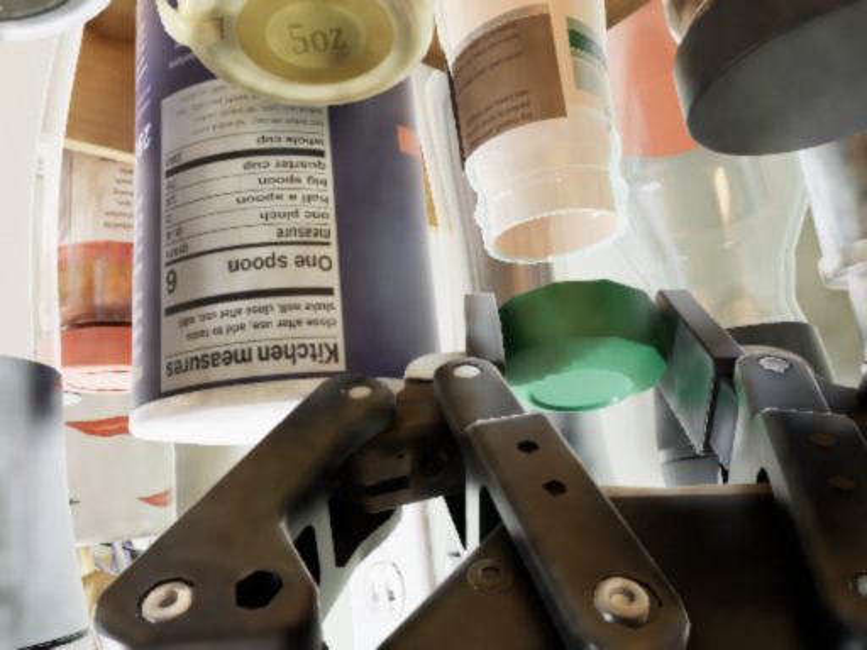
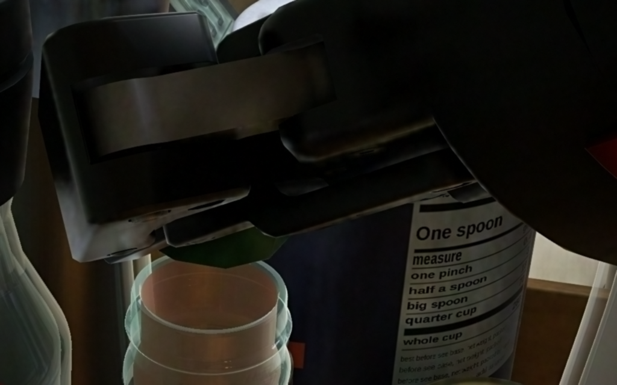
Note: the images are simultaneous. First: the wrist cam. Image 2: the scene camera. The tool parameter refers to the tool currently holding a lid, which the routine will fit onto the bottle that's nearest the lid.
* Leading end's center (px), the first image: x=570, y=325
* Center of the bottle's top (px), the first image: x=555, y=239
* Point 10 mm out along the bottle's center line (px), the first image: x=561, y=277
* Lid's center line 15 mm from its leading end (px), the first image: x=578, y=382
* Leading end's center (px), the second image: x=202, y=201
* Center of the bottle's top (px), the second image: x=209, y=288
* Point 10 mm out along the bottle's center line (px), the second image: x=211, y=250
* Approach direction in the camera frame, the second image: [-0.06, 0.87, 0.49]
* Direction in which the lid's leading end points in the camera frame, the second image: [-0.26, 0.74, 0.62]
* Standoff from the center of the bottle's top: 0.0212 m
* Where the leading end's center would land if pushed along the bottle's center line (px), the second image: x=200, y=283
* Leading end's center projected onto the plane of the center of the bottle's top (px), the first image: x=557, y=243
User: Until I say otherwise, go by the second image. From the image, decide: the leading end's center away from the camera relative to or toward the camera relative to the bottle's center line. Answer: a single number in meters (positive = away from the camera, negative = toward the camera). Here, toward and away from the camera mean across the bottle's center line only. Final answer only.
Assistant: +0.0021
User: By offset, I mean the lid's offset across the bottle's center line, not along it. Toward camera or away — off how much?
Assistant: 2.1 mm away from the camera.
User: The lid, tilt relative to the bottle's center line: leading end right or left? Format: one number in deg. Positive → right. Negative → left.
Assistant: -11
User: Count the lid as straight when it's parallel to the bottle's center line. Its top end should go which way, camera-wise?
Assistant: Away from the camera.
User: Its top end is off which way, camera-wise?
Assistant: Toward the camera.
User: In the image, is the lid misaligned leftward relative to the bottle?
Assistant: Yes
